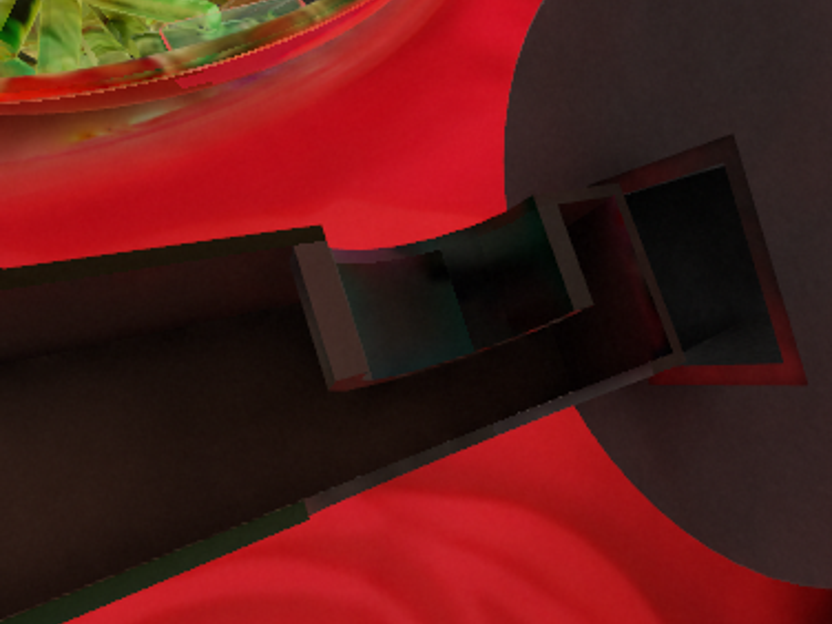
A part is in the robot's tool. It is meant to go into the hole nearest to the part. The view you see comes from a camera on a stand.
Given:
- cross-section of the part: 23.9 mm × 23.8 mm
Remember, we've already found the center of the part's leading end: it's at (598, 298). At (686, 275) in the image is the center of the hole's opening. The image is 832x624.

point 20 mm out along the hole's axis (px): (560, 328)
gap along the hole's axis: 7.1 mm
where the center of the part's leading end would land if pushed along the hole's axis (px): (637, 282)
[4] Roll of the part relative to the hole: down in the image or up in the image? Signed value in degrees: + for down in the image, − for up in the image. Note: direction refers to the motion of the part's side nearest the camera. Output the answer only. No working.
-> -11
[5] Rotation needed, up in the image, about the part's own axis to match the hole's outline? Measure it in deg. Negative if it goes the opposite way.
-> -11
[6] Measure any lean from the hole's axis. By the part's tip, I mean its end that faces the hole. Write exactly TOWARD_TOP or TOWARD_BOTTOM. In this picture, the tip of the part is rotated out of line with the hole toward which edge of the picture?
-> TOWARD_BOTTOM
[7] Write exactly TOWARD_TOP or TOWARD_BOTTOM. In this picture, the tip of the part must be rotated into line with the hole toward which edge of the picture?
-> TOWARD_TOP
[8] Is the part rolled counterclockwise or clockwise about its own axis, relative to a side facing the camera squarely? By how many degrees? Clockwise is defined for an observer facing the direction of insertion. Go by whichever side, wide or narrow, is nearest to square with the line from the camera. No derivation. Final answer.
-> counterclockwise, 7°
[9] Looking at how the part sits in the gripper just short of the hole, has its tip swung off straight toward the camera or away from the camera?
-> Its tip has swung 5° away from the camera.
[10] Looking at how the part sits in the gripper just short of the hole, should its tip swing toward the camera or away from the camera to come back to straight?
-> Its tip should swing 5° toward the camera.
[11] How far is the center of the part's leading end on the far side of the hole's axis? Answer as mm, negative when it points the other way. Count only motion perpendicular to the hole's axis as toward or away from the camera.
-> 10.5
